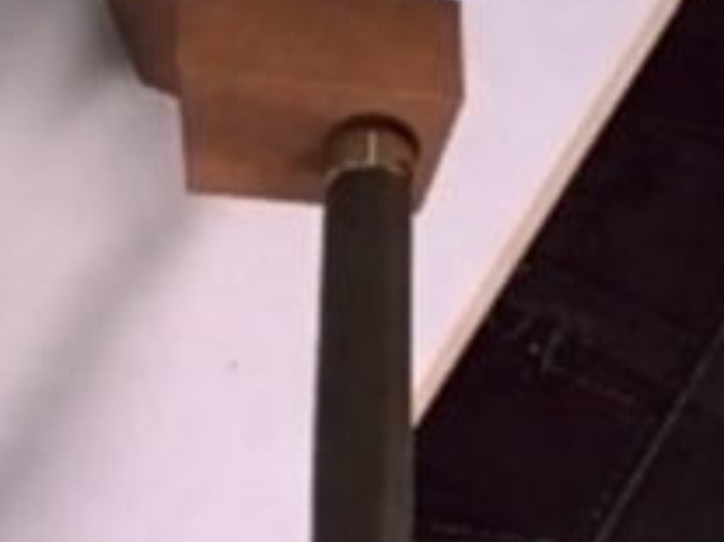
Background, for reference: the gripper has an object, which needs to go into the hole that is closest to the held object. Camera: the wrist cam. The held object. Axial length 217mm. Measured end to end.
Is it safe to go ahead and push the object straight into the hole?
Yes. It's lined up and straight, so push it straight in.
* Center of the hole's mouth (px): [370, 150]
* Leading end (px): [369, 154]
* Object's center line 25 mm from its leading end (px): [370, 262]
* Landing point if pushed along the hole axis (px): [369, 150]
